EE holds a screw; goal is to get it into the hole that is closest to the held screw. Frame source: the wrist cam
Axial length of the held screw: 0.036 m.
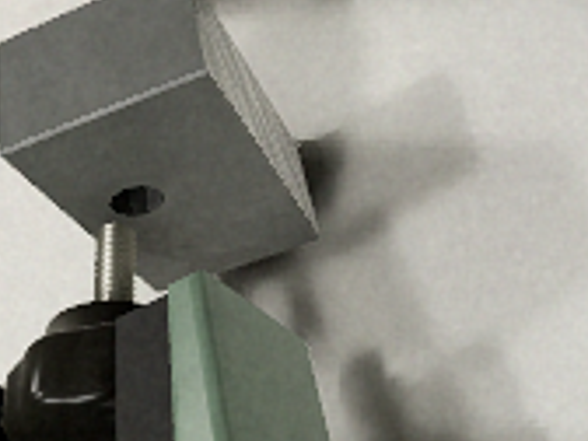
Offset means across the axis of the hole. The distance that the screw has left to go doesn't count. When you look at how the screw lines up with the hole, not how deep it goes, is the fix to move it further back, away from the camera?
No
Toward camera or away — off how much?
5.8 mm away from the camera.
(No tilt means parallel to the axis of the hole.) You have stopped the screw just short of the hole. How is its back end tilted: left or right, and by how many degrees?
Left, 6°
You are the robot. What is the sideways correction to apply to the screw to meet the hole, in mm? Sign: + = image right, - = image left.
+3.6 mm
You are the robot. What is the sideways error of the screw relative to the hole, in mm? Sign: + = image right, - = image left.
-3.6 mm
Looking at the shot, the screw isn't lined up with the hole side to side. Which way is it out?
Left
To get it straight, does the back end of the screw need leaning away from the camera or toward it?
Away from the camera
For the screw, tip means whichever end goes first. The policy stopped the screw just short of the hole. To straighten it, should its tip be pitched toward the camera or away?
Its tip should be pitched toward the camera.
